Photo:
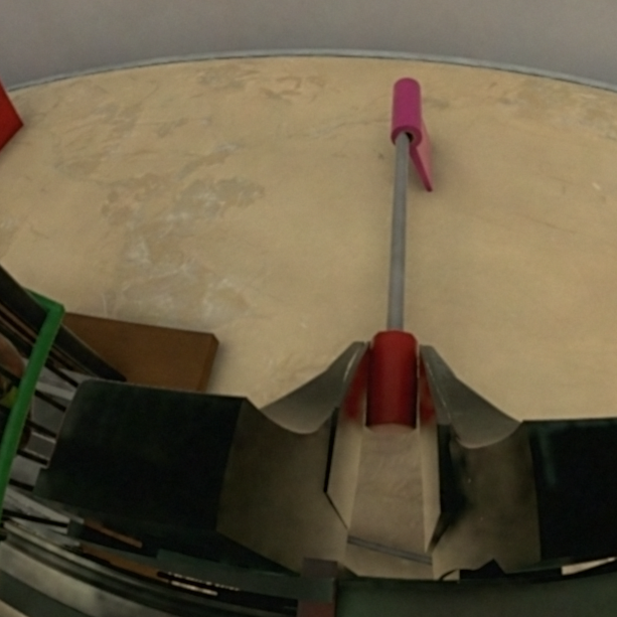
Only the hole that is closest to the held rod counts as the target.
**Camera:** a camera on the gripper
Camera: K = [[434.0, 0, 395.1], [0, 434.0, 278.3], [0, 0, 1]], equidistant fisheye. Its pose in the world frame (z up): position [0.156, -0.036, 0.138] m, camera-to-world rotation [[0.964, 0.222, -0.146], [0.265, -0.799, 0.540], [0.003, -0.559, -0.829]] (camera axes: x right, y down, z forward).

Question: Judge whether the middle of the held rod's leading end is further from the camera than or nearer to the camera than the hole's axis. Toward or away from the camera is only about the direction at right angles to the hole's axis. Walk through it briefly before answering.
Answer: Leading end at x=402, y=133, hole at x=406, y=137
Gap along the axis ≈ 1.4 mm
Pushed straight in, it lands at x=402, y=131
Its miss has a component of 6.0 px nearer to the camera
Scale that way ≈ 1.47 px/mm
Offset = 6.0 / 1.47 = 4.1 mm
=> nearer

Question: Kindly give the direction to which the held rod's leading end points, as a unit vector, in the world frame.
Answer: [-0.23, 0.97, 0.01]

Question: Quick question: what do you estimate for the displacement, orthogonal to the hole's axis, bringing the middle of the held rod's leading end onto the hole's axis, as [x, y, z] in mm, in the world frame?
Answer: [2.1, 0.5, -4.1]

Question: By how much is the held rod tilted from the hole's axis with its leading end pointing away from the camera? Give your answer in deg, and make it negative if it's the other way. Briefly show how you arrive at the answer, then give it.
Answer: If it were straight, the held rod would be seen about 37° from end-on
It's seen about 37° from end-on
Its tail end leans 37 - 37 = 0°
=> 0

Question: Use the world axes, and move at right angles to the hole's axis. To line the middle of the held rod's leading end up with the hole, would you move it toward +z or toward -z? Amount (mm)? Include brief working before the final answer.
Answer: Move to the right ≈ 2.2 mm, along [0.97, 0.24, 0.01]
Move further from the camera ≈ 4.1 mm, along [0.00, 0.00, -1.00]
z: 2.2 × 0.01 + 4.1 × -1.0 = -4.1 mm
=> -z, 4.1 mm

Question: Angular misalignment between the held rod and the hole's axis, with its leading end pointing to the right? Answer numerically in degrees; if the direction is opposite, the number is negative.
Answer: 1

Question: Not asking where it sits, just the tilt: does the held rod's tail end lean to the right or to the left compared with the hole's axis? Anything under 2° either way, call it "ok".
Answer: ok

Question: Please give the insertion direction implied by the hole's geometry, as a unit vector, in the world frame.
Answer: [-0.24, 0.97, 0.00]
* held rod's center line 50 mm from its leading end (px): x=399, y=200
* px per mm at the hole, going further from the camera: 1.5
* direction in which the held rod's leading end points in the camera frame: [0.03, -0.83, 0.55]
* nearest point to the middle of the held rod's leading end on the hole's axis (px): x=406, y=139
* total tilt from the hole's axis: 1°
